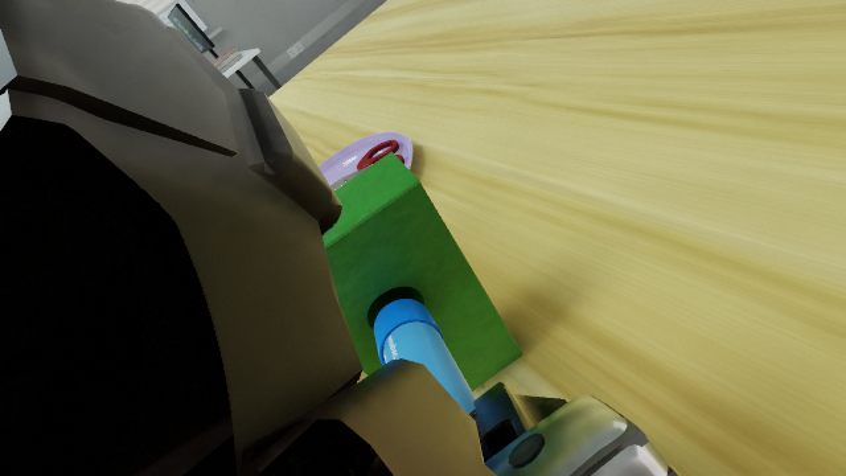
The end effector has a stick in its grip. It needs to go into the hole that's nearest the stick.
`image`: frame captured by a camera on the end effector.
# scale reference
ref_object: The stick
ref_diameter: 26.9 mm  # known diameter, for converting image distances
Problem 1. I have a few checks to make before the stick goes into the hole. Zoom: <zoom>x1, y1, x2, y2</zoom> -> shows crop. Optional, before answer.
<zoom>320, 240, 470, 390</zoom>
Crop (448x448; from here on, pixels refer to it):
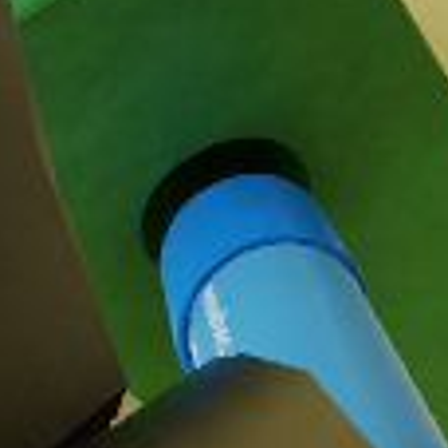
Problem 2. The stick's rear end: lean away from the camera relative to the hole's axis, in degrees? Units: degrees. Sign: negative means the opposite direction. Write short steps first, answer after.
Leading end at (245, 252)
20 mm back along its center line: (273, 322)
If it were straight, that would be at (292, 351)
The difference has a component of 29.1 px toward the camera
At about 4.6 px/mm, that's 29.1 / 4.6 = 6.3 mm
Its rear end leans asin(6.3 / 20) = 18° that way, so its leading end points away from the camera
Answer: -18
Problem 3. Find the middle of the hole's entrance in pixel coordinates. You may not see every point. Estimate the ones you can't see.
(227, 210)
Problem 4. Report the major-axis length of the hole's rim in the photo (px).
182 px
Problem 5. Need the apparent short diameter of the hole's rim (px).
124 px
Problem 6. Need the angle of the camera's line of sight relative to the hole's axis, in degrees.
46°
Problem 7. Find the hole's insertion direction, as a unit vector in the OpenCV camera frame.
[-0.37, -0.50, 0.78]
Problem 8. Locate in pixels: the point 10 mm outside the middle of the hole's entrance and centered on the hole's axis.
(248, 254)
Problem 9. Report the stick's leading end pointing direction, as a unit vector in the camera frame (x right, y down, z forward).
[-0.24, -0.25, 0.94]
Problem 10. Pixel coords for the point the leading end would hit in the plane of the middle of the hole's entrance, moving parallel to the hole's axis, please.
(230, 221)
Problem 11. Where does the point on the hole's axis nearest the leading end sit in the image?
(242, 241)
